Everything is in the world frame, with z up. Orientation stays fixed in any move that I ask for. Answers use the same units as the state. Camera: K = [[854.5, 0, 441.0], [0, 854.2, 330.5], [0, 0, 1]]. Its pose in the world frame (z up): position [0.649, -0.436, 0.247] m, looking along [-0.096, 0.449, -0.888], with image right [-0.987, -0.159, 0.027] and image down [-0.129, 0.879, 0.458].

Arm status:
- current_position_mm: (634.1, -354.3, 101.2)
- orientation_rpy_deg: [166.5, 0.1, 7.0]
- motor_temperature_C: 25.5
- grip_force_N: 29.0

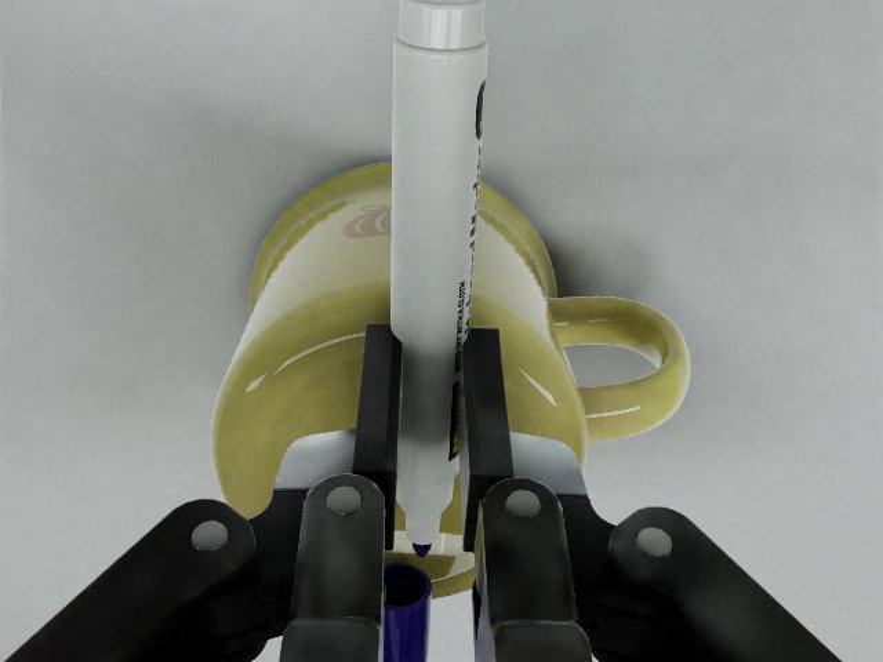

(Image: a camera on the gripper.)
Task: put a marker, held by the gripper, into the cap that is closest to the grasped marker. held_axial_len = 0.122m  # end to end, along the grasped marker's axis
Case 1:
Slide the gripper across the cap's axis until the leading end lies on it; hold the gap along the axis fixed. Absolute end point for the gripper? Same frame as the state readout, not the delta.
(639.2, -353.6, 98.4)
